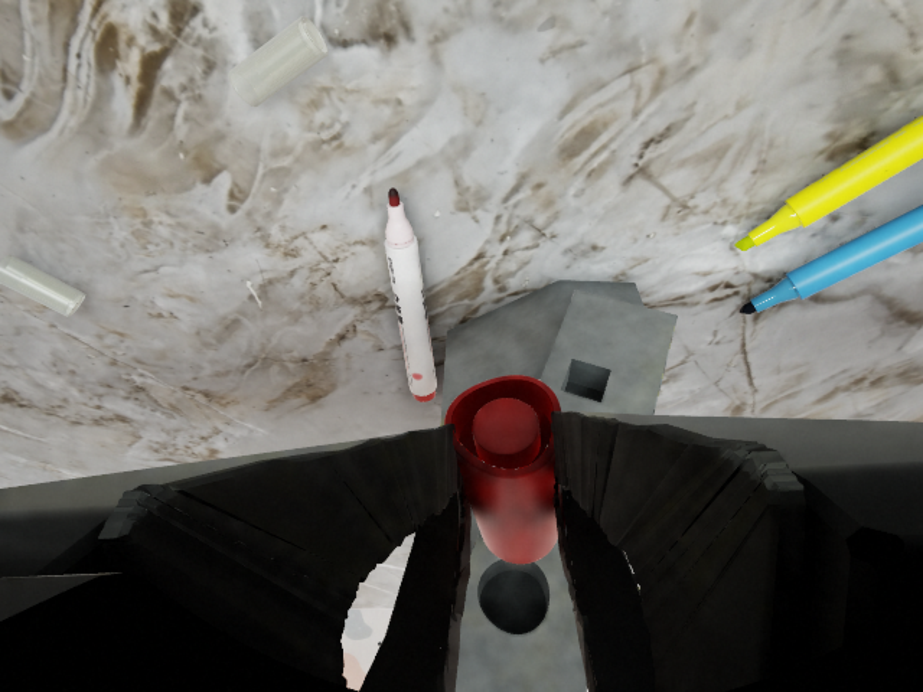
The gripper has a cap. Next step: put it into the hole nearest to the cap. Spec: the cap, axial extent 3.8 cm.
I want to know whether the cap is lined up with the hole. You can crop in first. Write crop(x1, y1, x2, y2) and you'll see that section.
crop(320, 332, 680, 692)
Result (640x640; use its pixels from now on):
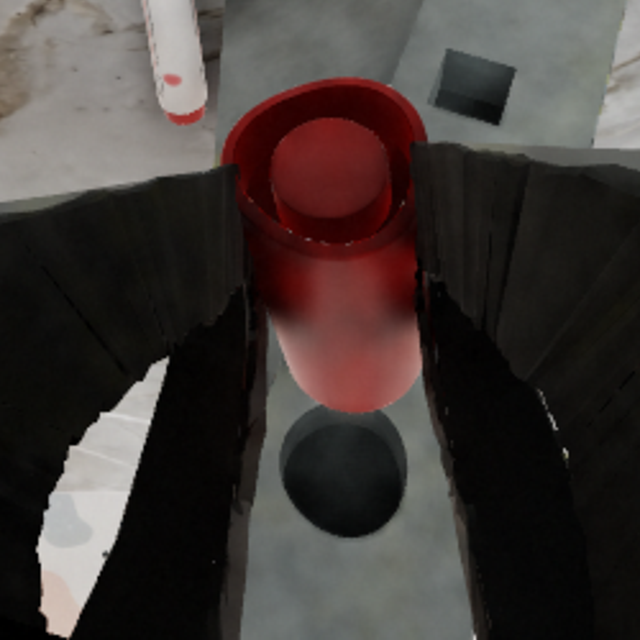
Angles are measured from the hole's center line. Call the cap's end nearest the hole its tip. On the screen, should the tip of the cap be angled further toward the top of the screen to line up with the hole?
Yes
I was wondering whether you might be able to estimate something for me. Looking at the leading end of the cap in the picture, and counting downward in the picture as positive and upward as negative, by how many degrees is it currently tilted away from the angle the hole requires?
+4°
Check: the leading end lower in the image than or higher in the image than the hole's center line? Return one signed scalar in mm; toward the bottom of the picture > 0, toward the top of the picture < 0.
0
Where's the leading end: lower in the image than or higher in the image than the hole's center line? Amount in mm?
0 mm
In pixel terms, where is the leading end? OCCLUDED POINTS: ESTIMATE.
(354, 341)
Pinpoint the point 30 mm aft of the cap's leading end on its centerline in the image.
(334, 205)
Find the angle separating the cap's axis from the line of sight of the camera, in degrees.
22°
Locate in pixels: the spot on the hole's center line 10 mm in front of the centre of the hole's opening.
(345, 451)
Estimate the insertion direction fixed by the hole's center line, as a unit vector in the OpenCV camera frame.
[0.06, 0.59, 0.80]
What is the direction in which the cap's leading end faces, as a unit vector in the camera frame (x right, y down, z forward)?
[0.14, 0.64, 0.75]
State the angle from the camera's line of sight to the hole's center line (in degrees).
12°
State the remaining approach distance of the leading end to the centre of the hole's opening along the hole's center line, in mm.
Hard to tell when looking along the axis: probably 55 to 74 mm. A side view would settle it.
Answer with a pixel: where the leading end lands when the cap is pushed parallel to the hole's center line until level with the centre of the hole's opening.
(345, 467)
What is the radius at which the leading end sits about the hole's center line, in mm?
0 mm
